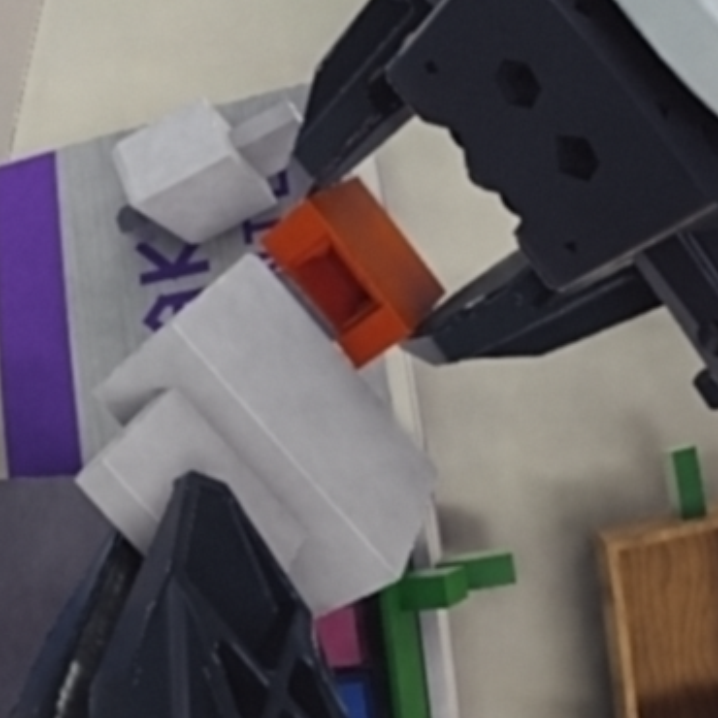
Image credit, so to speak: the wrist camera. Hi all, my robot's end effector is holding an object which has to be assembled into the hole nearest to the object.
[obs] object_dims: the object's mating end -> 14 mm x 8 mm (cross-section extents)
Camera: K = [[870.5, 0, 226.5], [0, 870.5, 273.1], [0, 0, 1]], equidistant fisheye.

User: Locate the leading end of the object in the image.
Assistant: (300, 309)
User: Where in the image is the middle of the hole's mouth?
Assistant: (333, 285)
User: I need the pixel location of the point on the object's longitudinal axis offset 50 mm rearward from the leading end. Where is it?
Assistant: (164, 473)
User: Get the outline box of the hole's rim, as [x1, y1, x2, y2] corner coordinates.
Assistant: [289, 236, 378, 332]
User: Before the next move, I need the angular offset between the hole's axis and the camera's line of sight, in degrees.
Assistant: 28°
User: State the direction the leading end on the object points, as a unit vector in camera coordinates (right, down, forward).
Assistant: [0.39, -0.36, 0.85]
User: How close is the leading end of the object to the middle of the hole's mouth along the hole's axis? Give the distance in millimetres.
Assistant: 21.5 mm
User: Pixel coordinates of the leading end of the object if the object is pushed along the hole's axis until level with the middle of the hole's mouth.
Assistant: (346, 273)
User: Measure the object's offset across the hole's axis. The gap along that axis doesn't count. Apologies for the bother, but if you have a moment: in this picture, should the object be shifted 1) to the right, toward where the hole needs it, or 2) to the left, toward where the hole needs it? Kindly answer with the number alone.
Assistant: 2
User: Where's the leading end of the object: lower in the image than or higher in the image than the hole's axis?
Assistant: Higher
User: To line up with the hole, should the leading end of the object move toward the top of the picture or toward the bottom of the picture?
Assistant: Down
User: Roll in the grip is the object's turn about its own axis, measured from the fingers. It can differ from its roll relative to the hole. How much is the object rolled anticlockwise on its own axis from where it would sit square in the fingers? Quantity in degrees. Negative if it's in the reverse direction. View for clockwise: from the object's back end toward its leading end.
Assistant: 0
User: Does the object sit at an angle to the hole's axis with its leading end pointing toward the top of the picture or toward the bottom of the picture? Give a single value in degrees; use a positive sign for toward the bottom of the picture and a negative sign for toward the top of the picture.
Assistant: -4
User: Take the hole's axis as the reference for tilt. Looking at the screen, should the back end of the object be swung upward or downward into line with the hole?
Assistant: upward
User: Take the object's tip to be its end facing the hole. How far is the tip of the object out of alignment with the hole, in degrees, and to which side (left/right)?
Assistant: 5 degrees, left
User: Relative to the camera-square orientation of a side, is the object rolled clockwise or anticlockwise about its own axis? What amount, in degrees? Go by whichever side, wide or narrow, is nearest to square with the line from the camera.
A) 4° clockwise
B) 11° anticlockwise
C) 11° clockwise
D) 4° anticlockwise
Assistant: C
